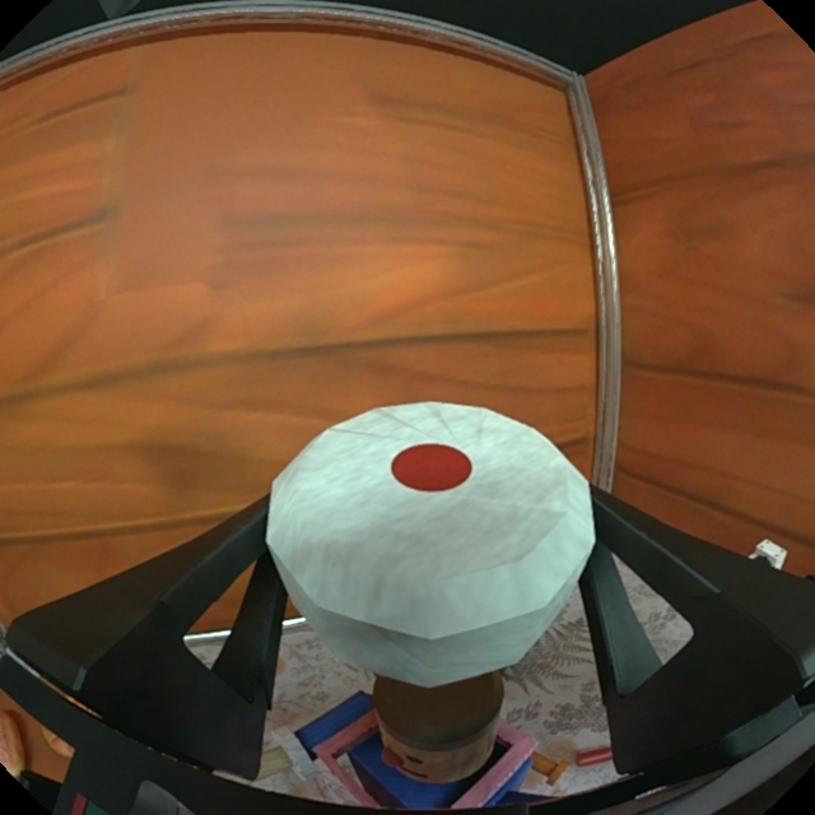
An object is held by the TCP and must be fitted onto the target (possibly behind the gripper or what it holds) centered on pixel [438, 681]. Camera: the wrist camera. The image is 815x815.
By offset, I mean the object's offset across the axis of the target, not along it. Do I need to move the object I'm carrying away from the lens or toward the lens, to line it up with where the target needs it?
I need to move it toward the lens.

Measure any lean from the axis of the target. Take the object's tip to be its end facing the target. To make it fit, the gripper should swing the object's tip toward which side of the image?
Right

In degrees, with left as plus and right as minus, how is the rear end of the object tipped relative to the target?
-2°

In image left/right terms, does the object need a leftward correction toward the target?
No

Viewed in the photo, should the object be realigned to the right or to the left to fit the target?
Right

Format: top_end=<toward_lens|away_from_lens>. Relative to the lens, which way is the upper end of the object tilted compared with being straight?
top_end=toward_lens

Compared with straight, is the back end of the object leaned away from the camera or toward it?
Toward the camera
